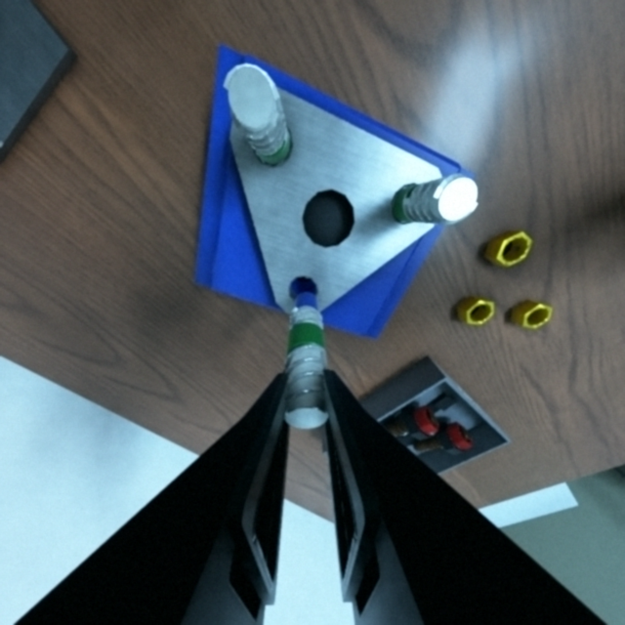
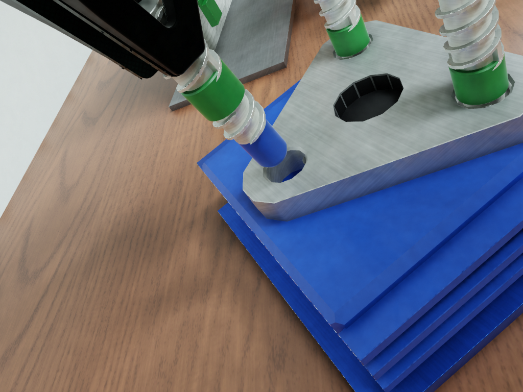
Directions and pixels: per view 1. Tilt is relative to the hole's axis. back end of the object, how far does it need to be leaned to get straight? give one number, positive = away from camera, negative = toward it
-9°
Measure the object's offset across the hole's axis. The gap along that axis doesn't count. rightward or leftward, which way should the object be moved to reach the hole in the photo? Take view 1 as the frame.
leftward
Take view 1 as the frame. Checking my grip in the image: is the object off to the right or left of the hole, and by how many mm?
Right, 2.7 mm
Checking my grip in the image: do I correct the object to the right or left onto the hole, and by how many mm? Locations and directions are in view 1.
Left, 2.7 mm
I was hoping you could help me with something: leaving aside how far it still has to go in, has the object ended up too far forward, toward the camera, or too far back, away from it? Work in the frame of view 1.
back
